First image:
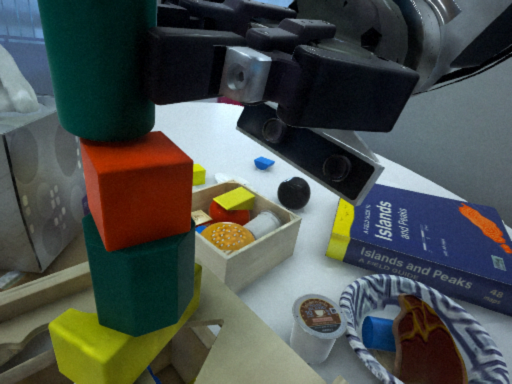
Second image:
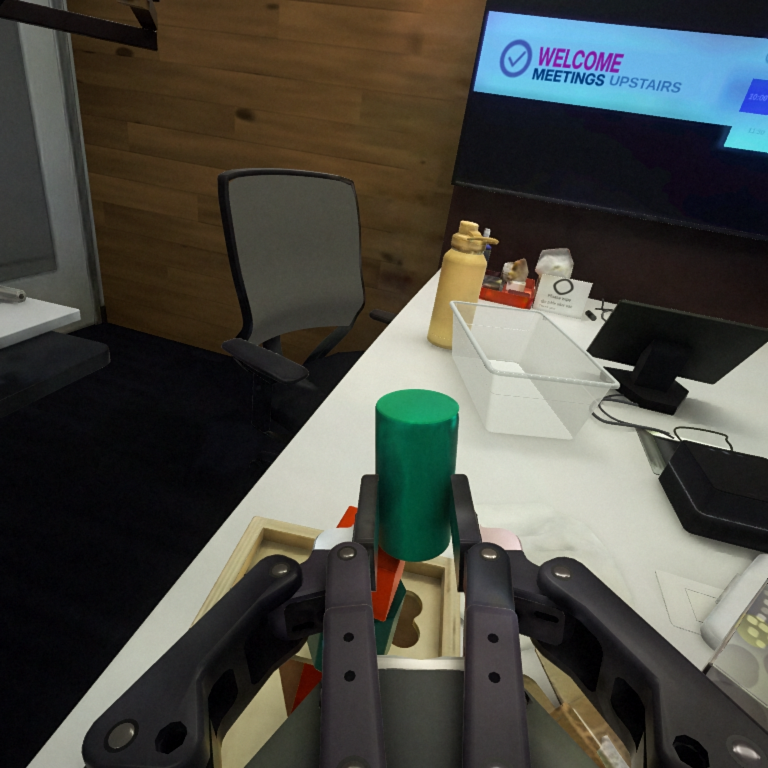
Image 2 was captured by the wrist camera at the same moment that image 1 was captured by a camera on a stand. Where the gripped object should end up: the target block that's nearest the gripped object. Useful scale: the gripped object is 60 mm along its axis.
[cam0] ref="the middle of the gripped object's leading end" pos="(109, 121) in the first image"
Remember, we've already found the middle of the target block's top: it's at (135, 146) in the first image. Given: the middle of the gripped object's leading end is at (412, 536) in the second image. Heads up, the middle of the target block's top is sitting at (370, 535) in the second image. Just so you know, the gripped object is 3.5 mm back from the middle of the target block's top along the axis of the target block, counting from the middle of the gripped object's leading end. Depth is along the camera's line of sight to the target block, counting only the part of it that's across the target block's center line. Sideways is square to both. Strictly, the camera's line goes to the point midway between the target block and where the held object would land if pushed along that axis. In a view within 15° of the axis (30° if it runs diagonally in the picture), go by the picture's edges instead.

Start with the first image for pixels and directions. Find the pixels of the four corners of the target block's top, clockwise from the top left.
(77, 134), (161, 129), (195, 159), (97, 171)
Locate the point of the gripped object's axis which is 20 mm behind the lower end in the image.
(105, 63)
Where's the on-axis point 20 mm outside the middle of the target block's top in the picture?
(132, 84)
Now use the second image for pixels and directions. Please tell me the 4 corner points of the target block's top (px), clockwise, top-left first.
(349, 503), (413, 524), (396, 573), (323, 548)
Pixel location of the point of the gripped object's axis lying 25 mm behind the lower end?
(414, 485)
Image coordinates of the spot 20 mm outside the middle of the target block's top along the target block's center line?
(377, 498)
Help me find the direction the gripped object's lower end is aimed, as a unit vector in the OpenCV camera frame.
[0.00, 0.92, 0.38]
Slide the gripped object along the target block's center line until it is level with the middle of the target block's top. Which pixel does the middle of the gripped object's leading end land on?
(411, 542)
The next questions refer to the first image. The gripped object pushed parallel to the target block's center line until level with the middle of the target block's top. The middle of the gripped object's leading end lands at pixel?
(110, 131)
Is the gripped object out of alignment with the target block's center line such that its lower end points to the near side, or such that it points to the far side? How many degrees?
9° to the far side
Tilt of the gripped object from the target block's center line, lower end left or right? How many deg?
0°
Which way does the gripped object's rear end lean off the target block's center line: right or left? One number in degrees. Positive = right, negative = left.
0
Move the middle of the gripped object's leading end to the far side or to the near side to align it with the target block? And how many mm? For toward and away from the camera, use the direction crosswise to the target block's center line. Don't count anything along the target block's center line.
15.3 mm to the near side
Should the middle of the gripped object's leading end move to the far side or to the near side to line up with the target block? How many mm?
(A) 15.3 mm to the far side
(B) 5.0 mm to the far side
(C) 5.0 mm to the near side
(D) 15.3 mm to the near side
D
